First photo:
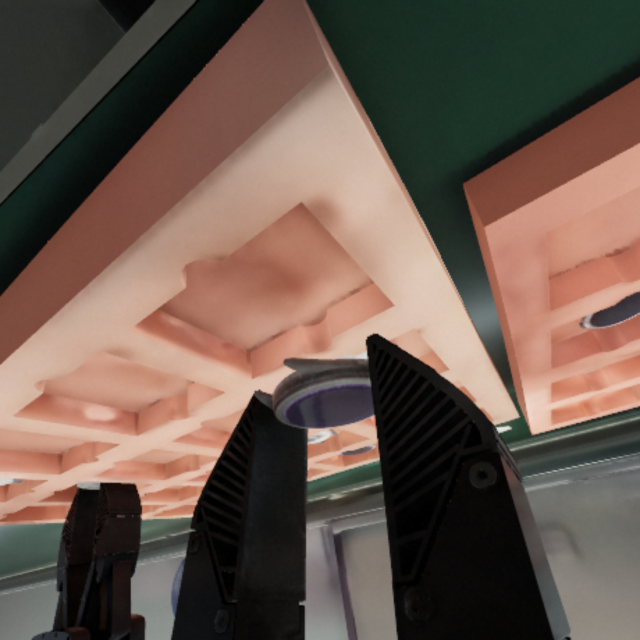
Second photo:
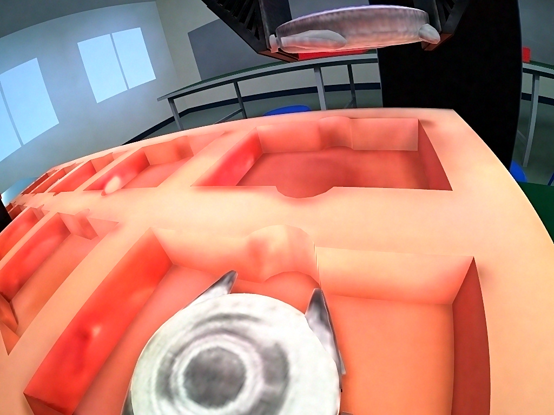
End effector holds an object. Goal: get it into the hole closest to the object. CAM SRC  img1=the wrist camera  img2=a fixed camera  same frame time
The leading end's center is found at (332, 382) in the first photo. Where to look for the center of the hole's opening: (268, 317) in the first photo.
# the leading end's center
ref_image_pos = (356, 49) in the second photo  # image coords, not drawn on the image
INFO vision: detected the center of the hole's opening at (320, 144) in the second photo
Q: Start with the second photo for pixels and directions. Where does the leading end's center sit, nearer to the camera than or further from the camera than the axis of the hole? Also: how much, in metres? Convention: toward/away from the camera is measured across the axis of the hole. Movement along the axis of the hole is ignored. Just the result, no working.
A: 0.0117 m nearer
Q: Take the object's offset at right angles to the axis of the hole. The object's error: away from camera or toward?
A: Toward the camera.
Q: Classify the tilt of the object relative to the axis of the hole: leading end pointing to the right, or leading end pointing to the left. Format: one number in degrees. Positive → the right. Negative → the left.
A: 0
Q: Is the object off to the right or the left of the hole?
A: It's off to the right.
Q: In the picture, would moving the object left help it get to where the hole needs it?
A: Yes
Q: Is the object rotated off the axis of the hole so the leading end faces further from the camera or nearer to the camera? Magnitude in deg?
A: 0 degrees
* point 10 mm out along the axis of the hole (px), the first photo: (271, 339)
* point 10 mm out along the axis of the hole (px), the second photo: (316, 118)
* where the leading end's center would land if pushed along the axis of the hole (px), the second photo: (368, 153)
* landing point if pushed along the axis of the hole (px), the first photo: (319, 307)
